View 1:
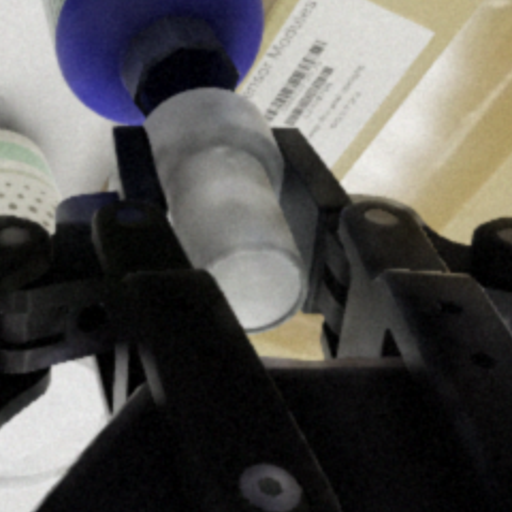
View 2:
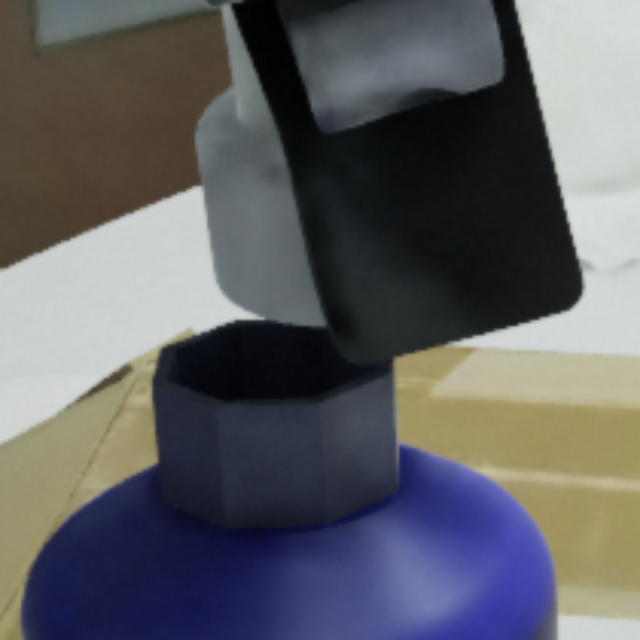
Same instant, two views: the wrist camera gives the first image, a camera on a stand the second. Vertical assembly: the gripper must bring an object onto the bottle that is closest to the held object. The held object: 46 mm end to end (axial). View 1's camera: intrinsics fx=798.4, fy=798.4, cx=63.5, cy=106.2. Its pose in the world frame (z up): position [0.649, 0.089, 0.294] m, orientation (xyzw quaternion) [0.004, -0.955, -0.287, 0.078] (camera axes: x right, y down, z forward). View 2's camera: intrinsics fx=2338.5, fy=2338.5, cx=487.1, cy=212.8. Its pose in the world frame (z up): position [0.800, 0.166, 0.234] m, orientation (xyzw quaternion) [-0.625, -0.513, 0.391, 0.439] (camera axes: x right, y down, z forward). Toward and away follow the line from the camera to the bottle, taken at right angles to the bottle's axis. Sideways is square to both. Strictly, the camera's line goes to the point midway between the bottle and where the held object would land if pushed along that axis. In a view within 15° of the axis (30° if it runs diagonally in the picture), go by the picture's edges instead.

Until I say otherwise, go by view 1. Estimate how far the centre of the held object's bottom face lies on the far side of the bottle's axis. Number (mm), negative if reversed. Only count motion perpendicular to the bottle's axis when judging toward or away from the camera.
10
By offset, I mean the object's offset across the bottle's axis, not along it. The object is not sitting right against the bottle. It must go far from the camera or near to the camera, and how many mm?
Near to the camera, by 10 mm.
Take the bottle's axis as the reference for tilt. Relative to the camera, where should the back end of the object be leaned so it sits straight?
Away from the camera
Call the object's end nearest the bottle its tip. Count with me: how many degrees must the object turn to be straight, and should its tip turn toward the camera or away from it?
9 degrees, toward the camera.
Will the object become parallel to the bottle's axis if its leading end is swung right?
no
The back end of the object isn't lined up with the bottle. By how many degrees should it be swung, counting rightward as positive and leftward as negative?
+4°
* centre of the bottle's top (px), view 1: (187, 88)
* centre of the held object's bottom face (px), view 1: (202, 148)
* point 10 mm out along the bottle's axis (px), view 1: (200, 114)
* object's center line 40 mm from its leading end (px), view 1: (244, 270)
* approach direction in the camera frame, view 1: [-0.15, -0.55, 0.82]
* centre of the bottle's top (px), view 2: (274, 359)
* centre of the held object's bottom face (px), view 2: (369, 253)
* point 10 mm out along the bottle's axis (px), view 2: (267, 257)
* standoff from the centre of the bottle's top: 9 mm
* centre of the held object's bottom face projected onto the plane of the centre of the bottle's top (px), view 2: (374, 340)
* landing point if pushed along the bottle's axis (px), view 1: (191, 124)
